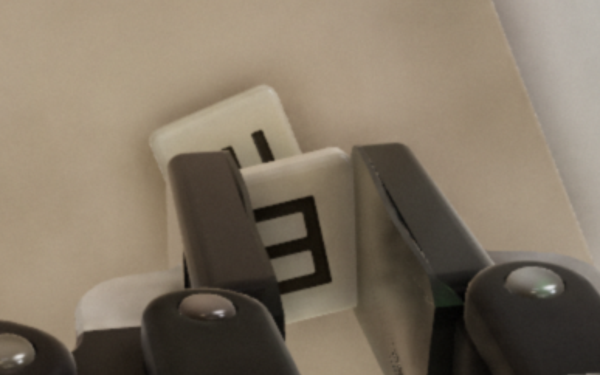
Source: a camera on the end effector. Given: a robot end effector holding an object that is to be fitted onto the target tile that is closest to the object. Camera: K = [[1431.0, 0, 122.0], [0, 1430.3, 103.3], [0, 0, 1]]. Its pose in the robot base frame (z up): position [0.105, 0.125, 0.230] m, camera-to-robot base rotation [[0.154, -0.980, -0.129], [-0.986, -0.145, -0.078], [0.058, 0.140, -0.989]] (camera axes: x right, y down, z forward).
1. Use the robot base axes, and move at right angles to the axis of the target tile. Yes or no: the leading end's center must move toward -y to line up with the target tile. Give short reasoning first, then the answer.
Move to the right ≈ -2.4 mm, along [0.15, -0.99, 0.00]
Move toward the bottom of the picture ≈ -3.2 mm, along [-0.99, -0.15, 0.00]
y: -2.4 × -0.99 + -3.2 × -0.15 = 2.9 mm
Answer: No

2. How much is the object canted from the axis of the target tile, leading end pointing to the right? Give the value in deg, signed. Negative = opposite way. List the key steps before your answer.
Leading end at (283, 236)
10 mm back along its center line: (298, 255)
If it were straight, that would be at (297, 256)
The difference has a component of 0.4 px to the right
At about 8.48 px/mm, that's 0.4 / 8.48 = 0.0 mm
Its tail end leans asin(0.0 / 10) = 0° that way
Answer: 0

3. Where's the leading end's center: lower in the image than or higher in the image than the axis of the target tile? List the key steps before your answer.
Leading end at (283, 236), target tile at (236, 173)
Gap along the axis ≈ 25.3 mm
Pushed straight on, it lands at (253, 195)
Its miss has a component of 22.1 px toward the bottom of the picture
Scale that way ≈ 6.96 px/mm
Offset = 22.1 / 6.96 = 3.2 mm
Answer: Lower

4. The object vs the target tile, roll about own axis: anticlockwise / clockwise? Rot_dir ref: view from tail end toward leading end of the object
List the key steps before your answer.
Across its leading end, its midline runs from (207, 254) to (358, 218)
Matched to the target tile, that would run from (211, 267) to (354, 205)
So it's rolled about 10° clockwise
Answer: Clockwise

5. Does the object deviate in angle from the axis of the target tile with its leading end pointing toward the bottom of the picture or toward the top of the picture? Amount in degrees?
0°

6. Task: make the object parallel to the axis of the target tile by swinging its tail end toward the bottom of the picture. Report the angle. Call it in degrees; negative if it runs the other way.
0

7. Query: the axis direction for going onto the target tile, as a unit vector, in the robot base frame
[0.00, 0.00, -1.00]

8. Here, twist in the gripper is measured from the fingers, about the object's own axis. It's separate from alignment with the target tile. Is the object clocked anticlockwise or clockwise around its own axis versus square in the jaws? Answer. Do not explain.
Anticlockwise

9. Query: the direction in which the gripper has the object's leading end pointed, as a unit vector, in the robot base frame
[-0.01, 0.00, -1.00]

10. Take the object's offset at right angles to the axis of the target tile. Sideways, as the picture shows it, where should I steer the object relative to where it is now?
Further left

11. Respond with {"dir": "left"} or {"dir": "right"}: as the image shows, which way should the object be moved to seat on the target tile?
{"dir": "left"}

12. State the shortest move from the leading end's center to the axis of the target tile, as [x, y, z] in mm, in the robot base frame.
[2.8, 2.8, 0.0]

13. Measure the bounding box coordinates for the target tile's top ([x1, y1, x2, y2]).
[146, 83, 325, 261]

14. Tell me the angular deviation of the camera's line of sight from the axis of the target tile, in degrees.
13

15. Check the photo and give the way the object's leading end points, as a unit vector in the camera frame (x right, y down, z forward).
[-0.06, -0.13, 0.99]

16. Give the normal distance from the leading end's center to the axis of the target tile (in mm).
4.0
